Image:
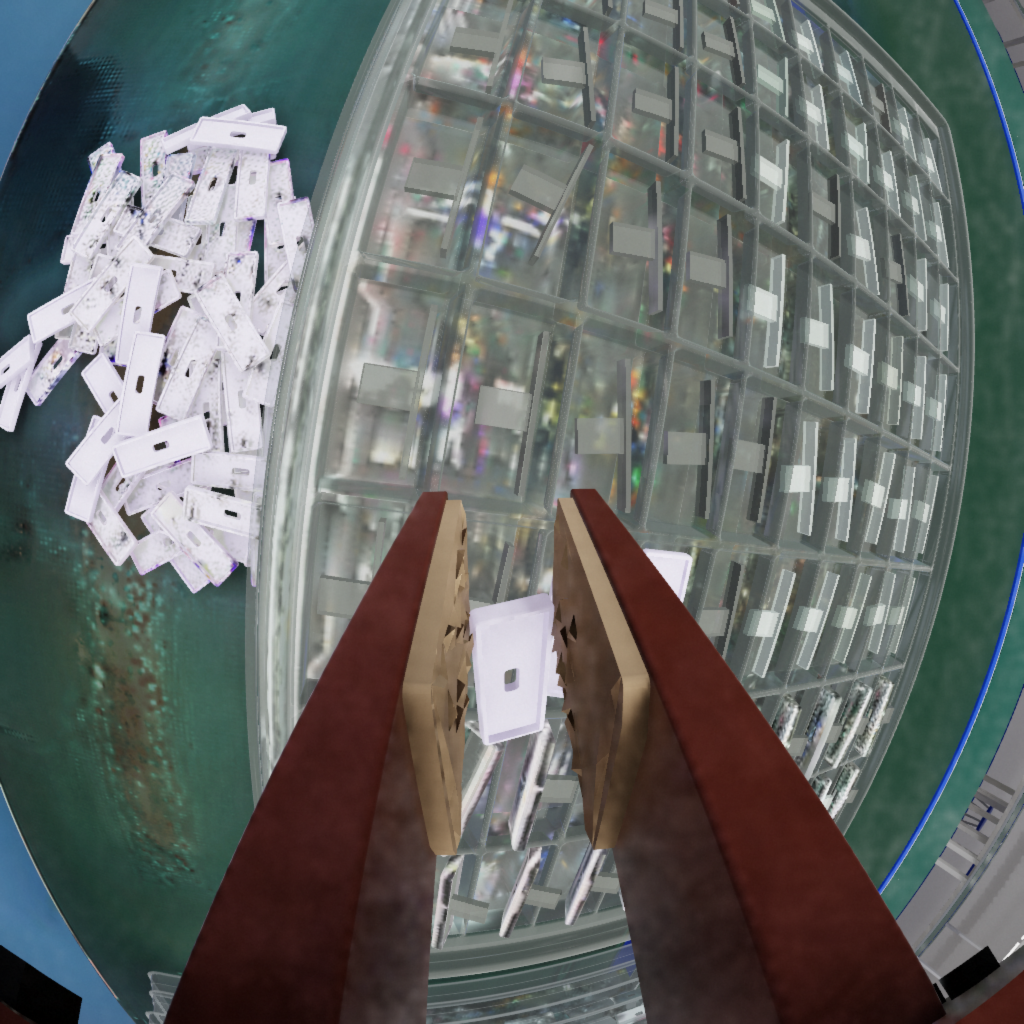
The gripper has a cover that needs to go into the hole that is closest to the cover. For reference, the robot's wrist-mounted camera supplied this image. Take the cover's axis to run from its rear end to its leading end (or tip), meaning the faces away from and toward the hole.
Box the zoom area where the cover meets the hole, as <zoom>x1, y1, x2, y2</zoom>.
<zoom>230, 400, 690, 860</zoom>
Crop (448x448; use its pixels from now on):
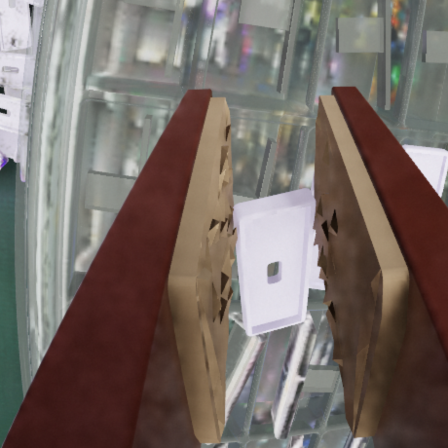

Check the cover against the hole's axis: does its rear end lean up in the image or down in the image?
Down

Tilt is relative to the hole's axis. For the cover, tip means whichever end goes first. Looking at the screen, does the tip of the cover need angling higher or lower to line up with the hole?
Lower

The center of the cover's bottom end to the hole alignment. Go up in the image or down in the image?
Up

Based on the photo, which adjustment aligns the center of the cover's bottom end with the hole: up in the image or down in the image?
Up

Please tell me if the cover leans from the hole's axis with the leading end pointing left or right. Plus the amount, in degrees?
1° left

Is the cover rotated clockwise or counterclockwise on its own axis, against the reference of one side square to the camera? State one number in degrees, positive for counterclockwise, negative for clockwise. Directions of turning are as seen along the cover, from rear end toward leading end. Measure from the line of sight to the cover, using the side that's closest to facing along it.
-12

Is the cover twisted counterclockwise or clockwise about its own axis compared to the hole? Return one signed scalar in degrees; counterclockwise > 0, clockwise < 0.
18

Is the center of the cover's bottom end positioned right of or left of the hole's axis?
Right

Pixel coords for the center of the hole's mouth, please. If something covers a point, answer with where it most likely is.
(236, 218)

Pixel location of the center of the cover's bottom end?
(271, 265)

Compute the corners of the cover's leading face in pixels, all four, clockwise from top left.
(231, 202), (310, 184), (300, 309), (242, 324)

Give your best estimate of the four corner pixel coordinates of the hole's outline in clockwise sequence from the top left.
(199, 113), (302, 125), (269, 304), (175, 303)

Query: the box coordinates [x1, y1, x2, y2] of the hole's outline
[175, 113, 302, 304]

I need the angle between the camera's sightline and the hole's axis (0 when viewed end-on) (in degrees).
26

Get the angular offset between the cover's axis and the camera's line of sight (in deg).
56

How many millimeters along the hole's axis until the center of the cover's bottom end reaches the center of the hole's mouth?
18.9 mm

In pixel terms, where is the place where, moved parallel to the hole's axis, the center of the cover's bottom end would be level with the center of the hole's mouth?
(243, 224)

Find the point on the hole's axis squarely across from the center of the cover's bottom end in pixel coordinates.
(264, 258)
